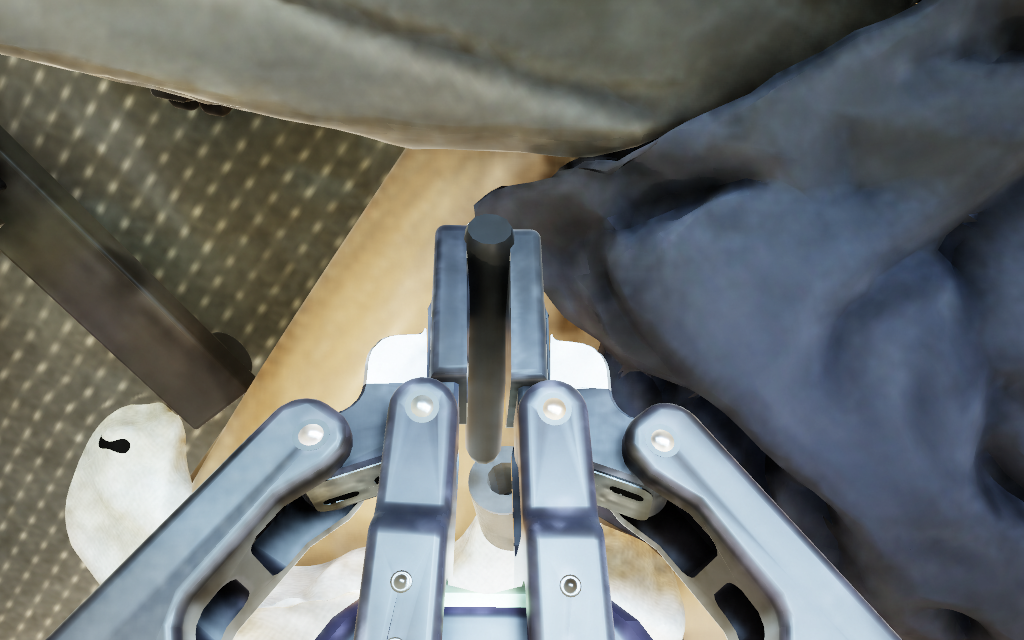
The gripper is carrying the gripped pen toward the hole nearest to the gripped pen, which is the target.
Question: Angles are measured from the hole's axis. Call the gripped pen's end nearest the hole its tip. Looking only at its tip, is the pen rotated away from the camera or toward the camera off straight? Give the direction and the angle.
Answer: Away from the camera, 3°

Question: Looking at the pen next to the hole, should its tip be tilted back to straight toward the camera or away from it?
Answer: Its tip should be tilted back toward the camera.

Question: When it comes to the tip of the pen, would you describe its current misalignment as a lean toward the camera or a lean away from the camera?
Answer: Away

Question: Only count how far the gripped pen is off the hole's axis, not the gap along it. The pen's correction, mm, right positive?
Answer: 4.8 mm

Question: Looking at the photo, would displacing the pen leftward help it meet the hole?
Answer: No

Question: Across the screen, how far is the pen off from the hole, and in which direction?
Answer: 4.8 mm to the left

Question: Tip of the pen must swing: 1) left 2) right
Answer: 2
